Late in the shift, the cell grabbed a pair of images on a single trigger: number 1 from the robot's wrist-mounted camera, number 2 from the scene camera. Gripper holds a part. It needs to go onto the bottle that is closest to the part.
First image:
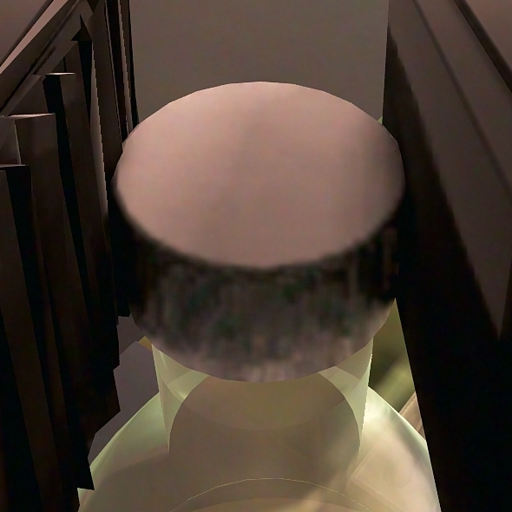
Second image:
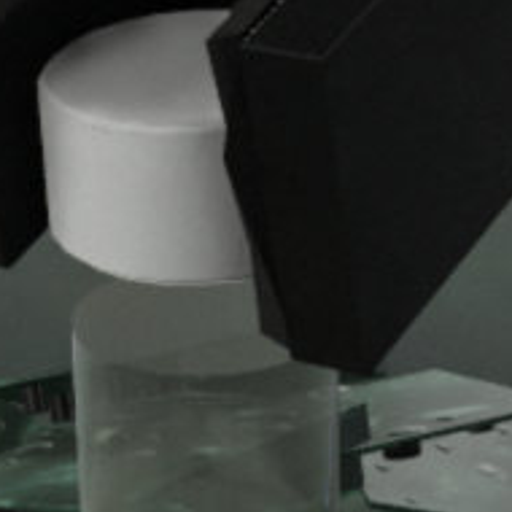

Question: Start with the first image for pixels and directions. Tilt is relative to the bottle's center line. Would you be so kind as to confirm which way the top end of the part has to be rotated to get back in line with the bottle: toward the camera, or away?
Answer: Toward
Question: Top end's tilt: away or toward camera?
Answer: away
